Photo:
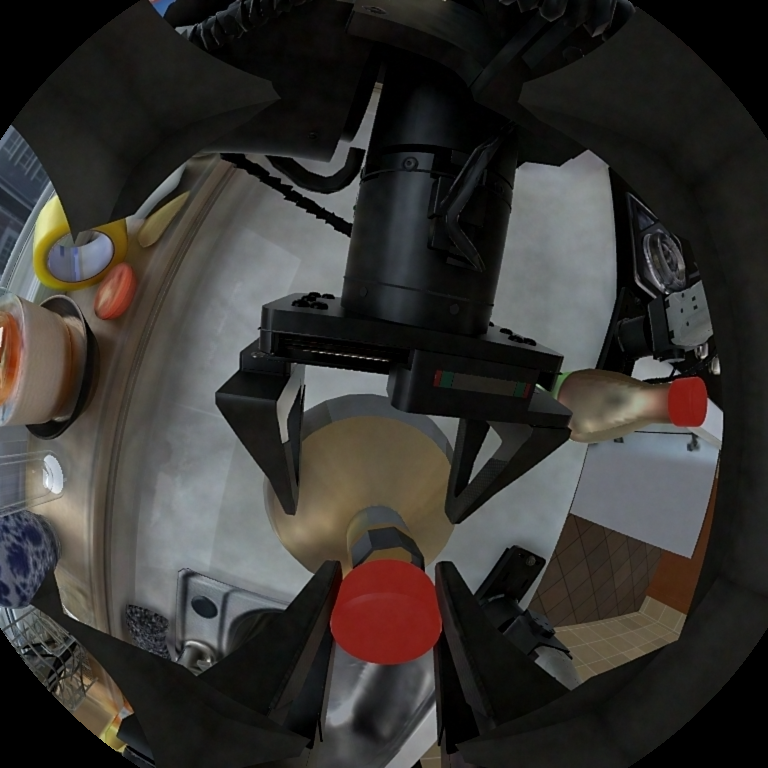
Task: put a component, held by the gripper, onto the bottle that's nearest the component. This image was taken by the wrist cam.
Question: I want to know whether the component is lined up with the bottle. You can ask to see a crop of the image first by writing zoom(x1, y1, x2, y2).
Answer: zoom(300, 490, 470, 660)
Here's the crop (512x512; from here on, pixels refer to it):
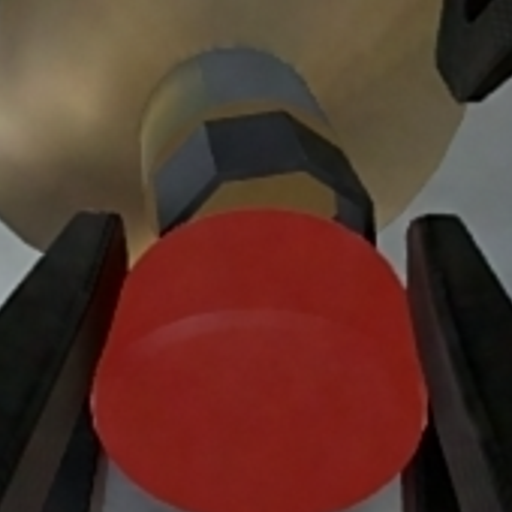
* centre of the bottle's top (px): [272, 257]
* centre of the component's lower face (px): [263, 316]
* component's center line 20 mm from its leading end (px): [258, 432]
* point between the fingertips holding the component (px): [266, 248]
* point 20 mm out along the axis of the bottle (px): [306, 353]
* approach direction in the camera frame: [-0.15, 0.07, 0.99]
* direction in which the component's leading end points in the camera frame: [0.03, 0.03, 1.00]
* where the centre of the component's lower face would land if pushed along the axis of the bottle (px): [255, 289]
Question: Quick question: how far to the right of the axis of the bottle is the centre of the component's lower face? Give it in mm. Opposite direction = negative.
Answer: -3.0
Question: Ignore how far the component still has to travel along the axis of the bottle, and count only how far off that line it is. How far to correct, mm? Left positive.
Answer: -3.0 mm
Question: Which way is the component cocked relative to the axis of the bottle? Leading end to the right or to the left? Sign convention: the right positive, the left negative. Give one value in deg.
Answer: 11
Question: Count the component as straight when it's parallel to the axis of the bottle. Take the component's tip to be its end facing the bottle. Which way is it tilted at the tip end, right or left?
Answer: right
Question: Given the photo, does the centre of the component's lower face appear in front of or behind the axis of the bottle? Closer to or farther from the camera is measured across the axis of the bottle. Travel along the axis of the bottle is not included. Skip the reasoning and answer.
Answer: behind
